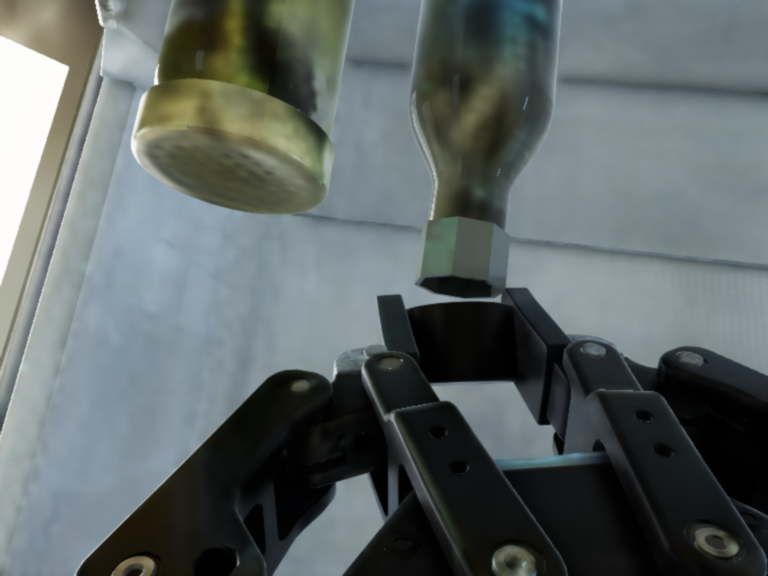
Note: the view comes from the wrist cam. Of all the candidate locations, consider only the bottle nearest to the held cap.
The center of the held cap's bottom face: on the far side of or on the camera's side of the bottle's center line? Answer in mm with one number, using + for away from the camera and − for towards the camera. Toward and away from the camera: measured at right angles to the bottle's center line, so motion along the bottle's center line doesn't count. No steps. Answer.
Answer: -3
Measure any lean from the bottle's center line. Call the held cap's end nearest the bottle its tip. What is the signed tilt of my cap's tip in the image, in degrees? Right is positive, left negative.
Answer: -9°
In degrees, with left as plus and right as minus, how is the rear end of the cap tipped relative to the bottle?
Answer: -9°
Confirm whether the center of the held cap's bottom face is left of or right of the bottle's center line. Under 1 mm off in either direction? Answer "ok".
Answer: ok
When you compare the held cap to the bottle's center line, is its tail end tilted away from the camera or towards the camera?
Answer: away
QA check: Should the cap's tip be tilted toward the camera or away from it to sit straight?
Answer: The tip should be tilted 4° away from the camera.
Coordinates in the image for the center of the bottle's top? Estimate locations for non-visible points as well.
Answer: (458, 288)
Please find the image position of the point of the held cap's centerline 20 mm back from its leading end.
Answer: (460, 384)
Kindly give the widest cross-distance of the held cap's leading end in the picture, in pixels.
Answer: 114 px
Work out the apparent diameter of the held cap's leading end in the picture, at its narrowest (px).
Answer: 16 px
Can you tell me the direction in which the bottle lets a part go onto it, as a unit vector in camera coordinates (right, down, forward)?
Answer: [0.13, -0.96, 0.23]
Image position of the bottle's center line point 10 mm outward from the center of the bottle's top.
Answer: (454, 322)
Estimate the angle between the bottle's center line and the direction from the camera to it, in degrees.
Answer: 76°
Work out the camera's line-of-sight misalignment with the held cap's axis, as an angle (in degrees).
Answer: 82°
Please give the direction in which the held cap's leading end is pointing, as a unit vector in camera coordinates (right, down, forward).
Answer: [-0.04, -0.98, 0.18]
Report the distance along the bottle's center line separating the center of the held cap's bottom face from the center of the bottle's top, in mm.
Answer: 7 mm
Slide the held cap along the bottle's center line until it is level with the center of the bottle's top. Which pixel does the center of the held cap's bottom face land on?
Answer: (459, 285)
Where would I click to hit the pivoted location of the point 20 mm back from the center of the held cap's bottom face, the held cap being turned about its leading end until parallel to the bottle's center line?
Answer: (448, 383)
